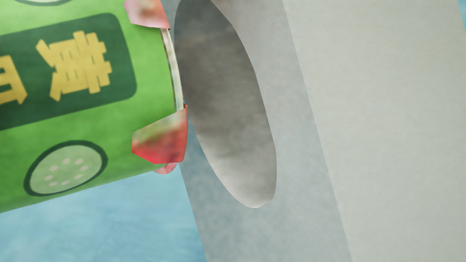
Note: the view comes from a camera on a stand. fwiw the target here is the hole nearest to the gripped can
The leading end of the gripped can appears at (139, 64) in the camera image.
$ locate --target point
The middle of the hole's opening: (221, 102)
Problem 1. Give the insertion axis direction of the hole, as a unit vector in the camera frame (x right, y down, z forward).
[0.89, -0.30, 0.33]

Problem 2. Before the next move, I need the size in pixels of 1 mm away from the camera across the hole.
1.1

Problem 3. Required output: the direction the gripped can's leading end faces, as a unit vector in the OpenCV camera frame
[0.89, -0.24, 0.39]

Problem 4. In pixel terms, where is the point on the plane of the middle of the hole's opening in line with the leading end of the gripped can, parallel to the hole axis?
(205, 44)

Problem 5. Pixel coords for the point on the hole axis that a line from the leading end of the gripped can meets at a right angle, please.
(156, 123)

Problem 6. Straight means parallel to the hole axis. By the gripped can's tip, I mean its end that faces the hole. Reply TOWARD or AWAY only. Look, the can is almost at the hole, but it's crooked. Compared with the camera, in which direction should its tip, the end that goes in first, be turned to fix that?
TOWARD

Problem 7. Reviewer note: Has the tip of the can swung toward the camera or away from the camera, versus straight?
The tip has swung 3° away from the camera.

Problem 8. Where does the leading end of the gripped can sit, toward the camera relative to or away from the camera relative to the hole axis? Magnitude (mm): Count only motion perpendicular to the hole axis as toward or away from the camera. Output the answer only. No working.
toward, 2 mm

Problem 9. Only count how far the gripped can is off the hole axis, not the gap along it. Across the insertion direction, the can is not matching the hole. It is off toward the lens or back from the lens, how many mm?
Toward the lens, 2 mm.

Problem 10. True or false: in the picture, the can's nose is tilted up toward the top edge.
False
